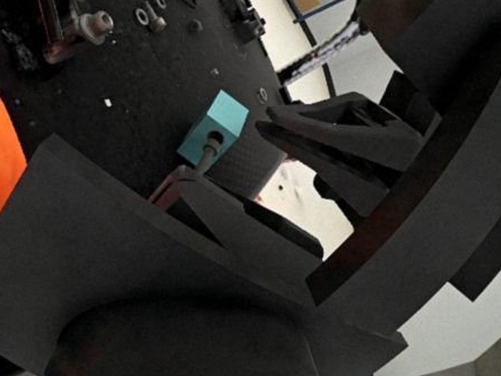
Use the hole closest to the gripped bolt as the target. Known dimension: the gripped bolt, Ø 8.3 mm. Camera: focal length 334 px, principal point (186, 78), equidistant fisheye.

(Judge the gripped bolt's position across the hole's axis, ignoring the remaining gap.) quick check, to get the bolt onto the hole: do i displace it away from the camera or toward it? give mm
away from the camera, 2 mm
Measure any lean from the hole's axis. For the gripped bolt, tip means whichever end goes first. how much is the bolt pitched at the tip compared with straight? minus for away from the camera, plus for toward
+12°
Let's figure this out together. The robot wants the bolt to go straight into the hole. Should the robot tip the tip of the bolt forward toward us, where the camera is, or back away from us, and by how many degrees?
Back away from us, 12 degrees.
